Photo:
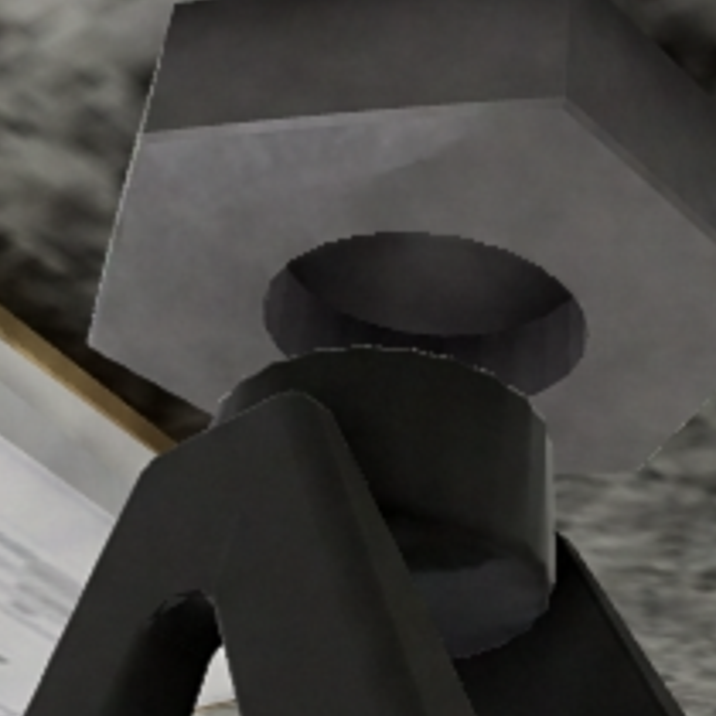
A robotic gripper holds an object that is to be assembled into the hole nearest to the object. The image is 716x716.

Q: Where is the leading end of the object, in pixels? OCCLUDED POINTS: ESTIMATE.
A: (380, 438)

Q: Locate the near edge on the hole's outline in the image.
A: (436, 231)

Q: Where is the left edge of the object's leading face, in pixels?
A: (209, 428)

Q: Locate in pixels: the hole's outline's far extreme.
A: (415, 410)

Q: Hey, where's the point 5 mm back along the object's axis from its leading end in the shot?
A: (377, 497)

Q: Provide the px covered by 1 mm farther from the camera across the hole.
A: 6.6

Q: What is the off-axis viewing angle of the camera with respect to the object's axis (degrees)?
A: 57.7°

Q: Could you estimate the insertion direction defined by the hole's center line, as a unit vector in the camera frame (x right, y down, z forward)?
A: [0.07, -0.90, 0.44]

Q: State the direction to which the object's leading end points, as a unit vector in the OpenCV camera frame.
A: [0.02, -0.87, 0.48]

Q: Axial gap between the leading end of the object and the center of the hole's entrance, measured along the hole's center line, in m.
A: 0.0152 m

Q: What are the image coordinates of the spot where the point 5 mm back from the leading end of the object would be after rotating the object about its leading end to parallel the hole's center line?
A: (374, 498)

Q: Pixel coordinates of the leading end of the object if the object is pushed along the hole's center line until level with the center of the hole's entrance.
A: (399, 269)

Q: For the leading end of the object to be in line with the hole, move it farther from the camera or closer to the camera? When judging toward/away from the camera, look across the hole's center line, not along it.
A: Farther

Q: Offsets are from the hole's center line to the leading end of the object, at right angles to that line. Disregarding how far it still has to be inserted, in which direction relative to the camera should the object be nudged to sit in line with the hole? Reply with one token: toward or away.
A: away

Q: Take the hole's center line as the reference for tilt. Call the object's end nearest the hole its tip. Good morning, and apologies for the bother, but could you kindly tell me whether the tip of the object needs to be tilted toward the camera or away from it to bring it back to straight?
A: Toward

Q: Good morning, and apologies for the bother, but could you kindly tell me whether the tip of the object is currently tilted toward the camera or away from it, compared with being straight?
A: Away

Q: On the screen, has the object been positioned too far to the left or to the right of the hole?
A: It has been positioned too far to the left.

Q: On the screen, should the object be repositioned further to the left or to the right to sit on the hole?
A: It should be repositioned further to the right.

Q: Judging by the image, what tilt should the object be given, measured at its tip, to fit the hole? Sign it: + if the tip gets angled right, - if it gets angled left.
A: 2.6°

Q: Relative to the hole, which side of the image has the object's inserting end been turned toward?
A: Left
